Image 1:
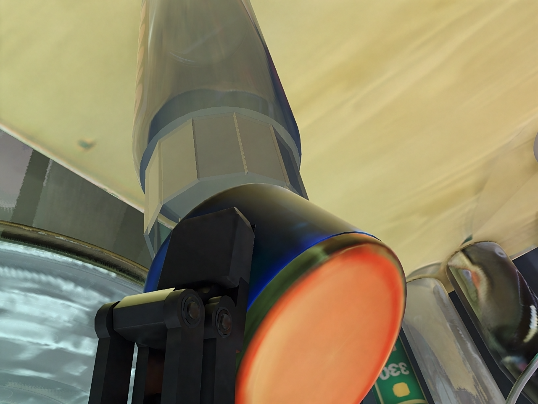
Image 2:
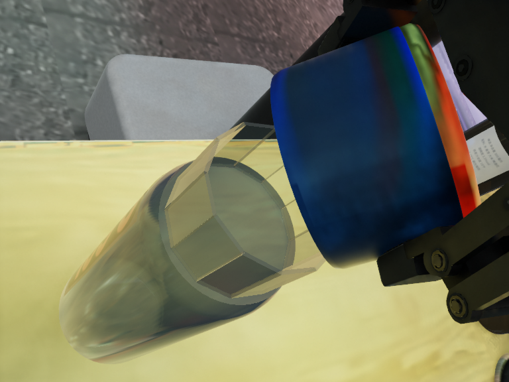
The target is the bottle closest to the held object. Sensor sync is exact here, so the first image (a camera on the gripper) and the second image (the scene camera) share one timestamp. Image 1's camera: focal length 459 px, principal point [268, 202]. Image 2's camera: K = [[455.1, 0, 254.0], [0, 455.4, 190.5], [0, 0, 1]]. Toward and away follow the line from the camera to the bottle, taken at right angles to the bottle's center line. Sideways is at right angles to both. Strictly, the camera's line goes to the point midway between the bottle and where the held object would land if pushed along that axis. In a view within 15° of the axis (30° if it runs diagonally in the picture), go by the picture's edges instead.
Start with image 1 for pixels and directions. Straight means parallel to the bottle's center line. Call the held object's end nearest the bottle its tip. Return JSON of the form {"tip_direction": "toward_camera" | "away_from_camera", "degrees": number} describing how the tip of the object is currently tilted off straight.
{"tip_direction": "away_from_camera", "degrees": 15}

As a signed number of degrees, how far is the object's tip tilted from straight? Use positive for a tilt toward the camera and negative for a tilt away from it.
-15°

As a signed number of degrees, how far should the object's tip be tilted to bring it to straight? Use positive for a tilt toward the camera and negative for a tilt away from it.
+15°

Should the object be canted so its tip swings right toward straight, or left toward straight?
Right
